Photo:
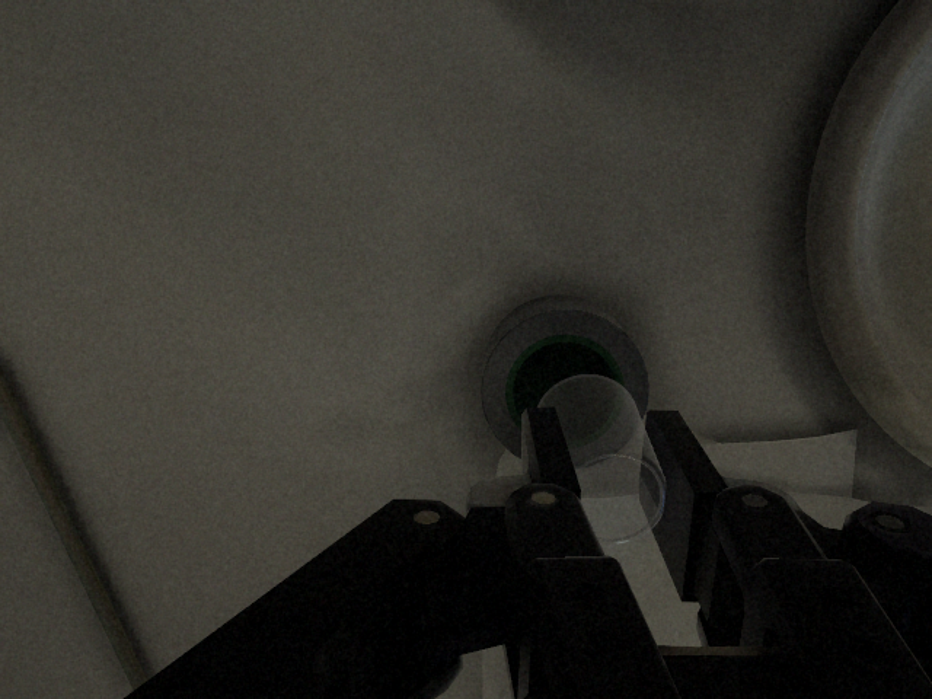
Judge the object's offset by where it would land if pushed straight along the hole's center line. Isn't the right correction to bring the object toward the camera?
Yes
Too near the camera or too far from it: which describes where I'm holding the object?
Too far from it.
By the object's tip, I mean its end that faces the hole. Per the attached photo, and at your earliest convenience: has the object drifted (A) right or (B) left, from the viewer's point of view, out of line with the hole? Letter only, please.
A
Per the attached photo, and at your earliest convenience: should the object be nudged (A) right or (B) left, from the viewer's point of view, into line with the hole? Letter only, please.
B
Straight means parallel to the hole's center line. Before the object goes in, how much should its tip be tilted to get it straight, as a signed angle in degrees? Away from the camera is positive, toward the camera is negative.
+8°
